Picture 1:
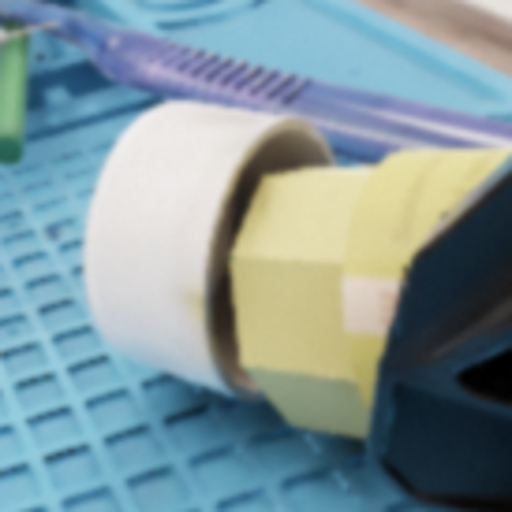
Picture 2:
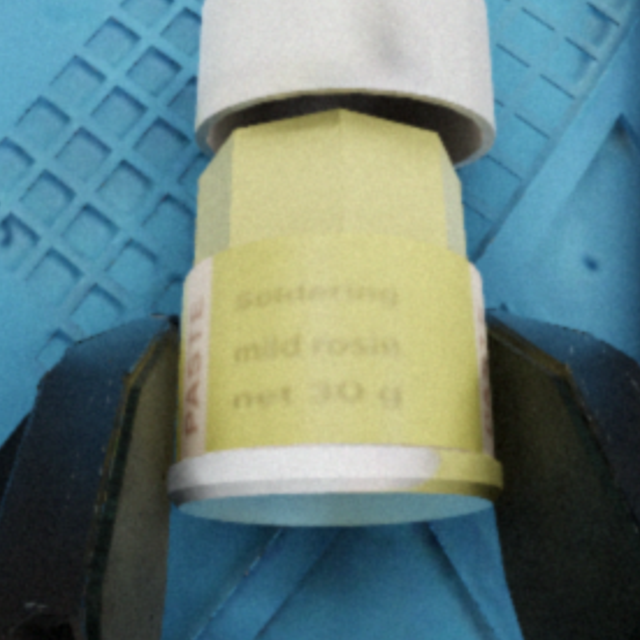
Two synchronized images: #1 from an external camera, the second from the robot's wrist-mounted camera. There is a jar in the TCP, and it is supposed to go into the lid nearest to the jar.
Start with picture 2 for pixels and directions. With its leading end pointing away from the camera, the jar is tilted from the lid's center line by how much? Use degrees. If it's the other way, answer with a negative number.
11.9
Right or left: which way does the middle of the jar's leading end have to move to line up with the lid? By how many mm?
Right, 2 mm
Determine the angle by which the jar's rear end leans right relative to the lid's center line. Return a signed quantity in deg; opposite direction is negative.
1.2
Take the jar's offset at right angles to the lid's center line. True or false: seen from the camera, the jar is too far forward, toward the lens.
False
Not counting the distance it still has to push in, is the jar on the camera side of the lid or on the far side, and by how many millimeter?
On the far side, 2 mm.
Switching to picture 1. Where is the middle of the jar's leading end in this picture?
[303, 290]
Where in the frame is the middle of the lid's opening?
[280, 258]
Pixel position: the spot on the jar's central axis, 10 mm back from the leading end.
[383, 296]
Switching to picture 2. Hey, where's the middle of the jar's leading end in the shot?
[330, 179]
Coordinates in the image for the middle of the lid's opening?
[345, 144]
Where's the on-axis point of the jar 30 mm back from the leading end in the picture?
[334, 434]
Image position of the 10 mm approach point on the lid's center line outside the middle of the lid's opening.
[345, 228]
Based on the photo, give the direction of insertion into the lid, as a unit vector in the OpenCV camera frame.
[0.01, -0.96, 0.28]
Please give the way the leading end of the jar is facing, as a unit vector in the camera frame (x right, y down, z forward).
[0.00, -0.88, 0.47]
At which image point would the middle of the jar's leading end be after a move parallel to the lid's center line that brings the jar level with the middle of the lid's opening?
[330, 150]
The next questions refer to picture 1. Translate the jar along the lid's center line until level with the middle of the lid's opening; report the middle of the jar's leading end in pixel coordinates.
[276, 283]
